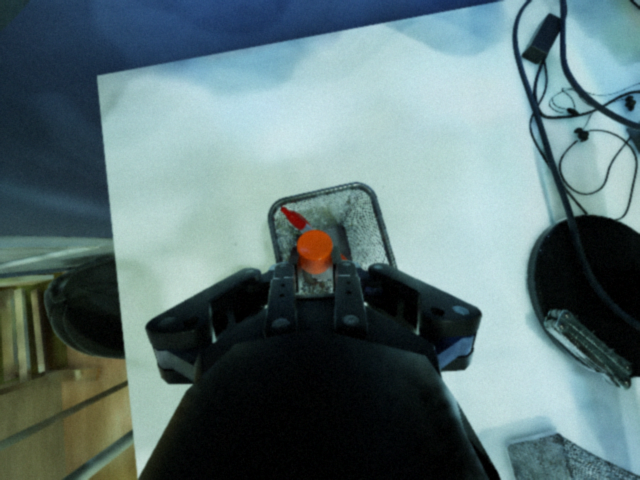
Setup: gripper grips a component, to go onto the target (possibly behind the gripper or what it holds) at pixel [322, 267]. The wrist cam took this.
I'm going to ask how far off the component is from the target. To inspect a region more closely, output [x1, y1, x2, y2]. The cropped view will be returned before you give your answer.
[270, 210, 370, 310]
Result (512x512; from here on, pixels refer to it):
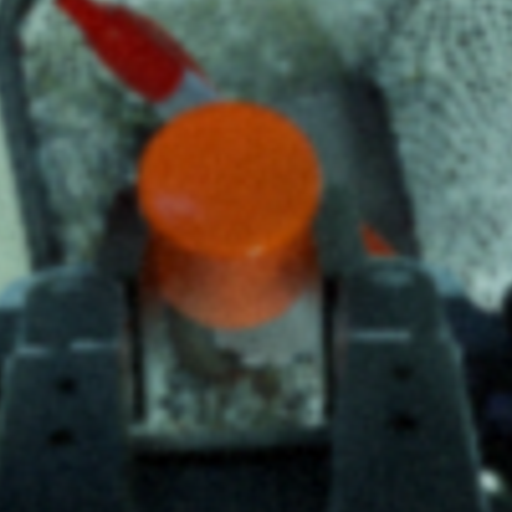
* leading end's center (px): [232, 252]
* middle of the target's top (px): [267, 295]
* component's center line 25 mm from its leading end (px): [228, 175]
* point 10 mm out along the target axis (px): [270, 293]
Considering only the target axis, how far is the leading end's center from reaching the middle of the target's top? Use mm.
Unclear when looking along the axis: probably 0 to 13 mm. A look from the side would help.
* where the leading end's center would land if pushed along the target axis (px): [232, 255]
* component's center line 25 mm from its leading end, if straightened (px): [233, 238]
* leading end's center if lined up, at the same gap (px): [269, 293]
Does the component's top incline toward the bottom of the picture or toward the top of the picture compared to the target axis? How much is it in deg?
up, 22°
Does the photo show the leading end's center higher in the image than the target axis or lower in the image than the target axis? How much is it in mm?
higher, 6.8 mm
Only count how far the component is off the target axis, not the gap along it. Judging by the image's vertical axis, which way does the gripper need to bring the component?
Down
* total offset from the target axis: 9.1 mm
